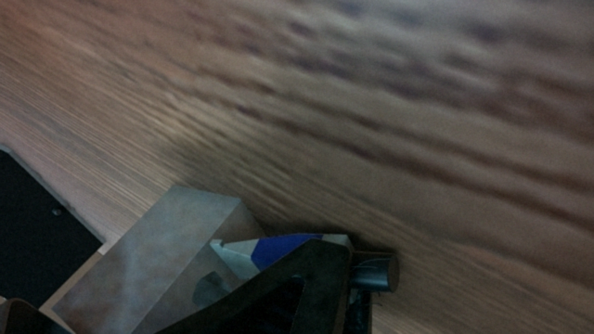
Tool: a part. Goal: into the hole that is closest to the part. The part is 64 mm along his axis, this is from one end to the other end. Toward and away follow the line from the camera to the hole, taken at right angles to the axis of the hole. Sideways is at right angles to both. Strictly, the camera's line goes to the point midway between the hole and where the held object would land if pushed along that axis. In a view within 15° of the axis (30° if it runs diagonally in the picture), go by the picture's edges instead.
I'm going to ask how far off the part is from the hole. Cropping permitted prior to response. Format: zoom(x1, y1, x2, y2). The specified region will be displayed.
zoom(160, 54, 440, 334)
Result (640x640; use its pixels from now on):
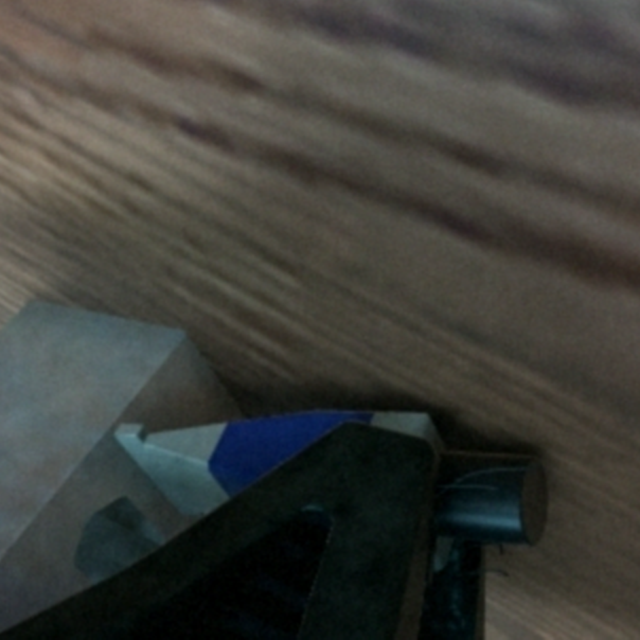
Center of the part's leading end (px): [151, 470]
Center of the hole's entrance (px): [127, 557]
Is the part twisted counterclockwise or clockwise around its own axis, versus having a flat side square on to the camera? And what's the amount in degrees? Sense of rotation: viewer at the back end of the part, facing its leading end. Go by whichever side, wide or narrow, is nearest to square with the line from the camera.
Clockwise, 32°
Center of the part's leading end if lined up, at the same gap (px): [136, 562]
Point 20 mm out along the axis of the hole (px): [209, 599]
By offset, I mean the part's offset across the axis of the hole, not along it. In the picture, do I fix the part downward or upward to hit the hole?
Fix it downward in the picture.
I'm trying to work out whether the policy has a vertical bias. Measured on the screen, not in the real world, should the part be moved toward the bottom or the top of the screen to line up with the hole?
Bottom
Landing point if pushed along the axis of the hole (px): [142, 467]
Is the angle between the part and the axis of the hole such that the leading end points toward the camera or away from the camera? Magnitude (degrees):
Toward, 4°
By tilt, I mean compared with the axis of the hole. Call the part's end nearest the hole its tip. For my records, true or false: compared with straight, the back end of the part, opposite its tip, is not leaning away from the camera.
False
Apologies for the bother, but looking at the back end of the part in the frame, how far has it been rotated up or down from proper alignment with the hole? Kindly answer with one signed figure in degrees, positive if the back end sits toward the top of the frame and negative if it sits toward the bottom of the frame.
+12°
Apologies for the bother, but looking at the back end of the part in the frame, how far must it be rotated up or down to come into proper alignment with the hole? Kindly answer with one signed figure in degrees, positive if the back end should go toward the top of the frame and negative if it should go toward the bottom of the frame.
-12°
